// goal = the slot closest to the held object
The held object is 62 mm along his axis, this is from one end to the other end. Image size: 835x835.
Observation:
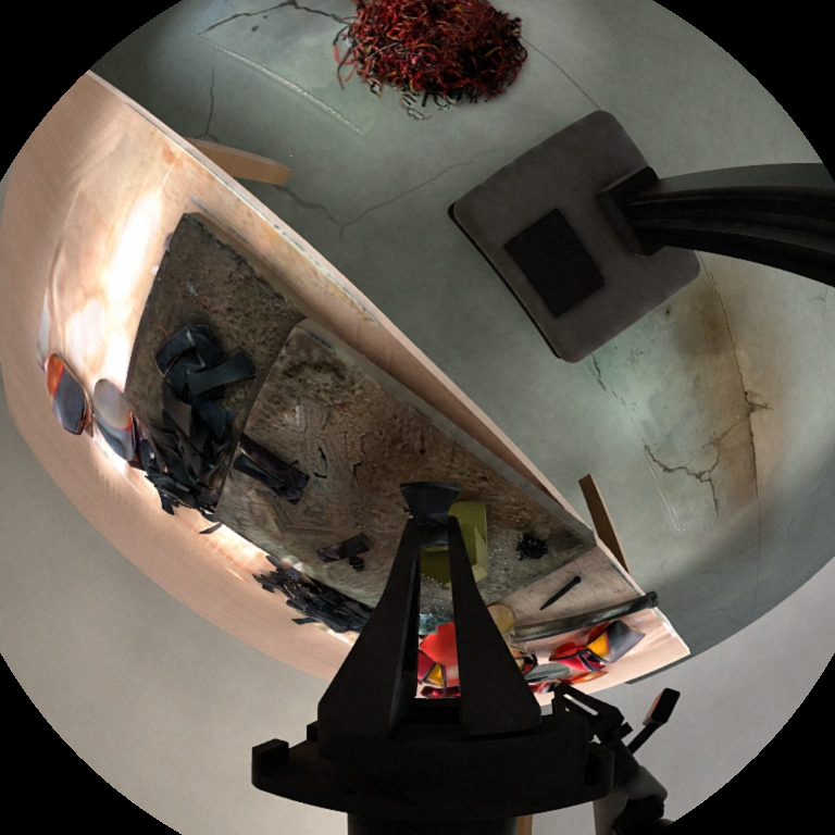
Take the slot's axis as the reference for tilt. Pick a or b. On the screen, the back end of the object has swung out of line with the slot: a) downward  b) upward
b

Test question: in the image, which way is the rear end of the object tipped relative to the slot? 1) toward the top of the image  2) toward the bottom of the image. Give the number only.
1

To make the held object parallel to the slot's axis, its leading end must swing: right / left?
Right

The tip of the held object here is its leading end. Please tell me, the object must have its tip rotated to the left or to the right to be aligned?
To the right.
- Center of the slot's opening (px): [443, 548]
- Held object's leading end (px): [440, 545]
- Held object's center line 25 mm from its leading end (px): [437, 526]
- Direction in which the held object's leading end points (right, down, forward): [0.11, 0.64, 0.76]
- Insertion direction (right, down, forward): [0.31, 0.55, 0.78]
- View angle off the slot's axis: 18°
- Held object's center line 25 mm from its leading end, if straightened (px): [424, 532]
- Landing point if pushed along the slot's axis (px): [443, 547]
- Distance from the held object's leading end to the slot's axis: 0.1 mm
